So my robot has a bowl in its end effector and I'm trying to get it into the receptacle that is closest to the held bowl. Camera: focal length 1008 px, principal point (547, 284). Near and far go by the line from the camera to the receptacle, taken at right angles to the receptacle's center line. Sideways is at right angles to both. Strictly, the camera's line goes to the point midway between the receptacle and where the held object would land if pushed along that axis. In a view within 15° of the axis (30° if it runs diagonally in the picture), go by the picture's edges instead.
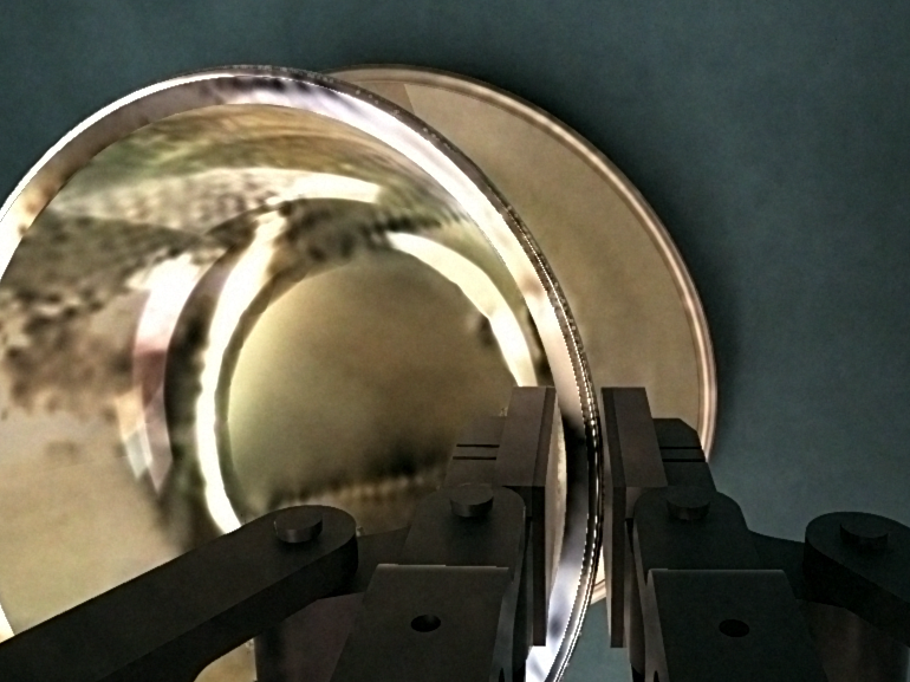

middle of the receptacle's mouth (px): (410, 373)
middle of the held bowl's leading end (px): (363, 425)
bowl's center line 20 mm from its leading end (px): (307, 439)
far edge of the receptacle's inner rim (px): (261, 524)
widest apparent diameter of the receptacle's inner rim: 582 px
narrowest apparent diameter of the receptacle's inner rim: 481 px
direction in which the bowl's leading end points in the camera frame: [0.35, 0.00, 0.94]
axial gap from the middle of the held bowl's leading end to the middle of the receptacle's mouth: 0.023 m
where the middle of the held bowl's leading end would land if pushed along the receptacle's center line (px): (409, 378)
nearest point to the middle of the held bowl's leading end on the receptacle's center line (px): (363, 420)
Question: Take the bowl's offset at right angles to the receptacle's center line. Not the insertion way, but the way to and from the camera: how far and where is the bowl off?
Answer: 1 mm too far from the camera
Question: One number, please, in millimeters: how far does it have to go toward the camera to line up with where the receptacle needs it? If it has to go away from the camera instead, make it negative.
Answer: +1 mm
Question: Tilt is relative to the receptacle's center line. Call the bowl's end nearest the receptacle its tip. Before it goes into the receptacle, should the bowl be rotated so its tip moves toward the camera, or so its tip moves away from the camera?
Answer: It should be rotated so its tip moves toward the camera.
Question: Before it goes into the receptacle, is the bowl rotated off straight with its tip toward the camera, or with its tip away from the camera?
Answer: It's rotated with its tip away from the camera.
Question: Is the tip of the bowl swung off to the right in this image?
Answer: Yes.
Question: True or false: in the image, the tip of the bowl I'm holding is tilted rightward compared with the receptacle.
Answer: True
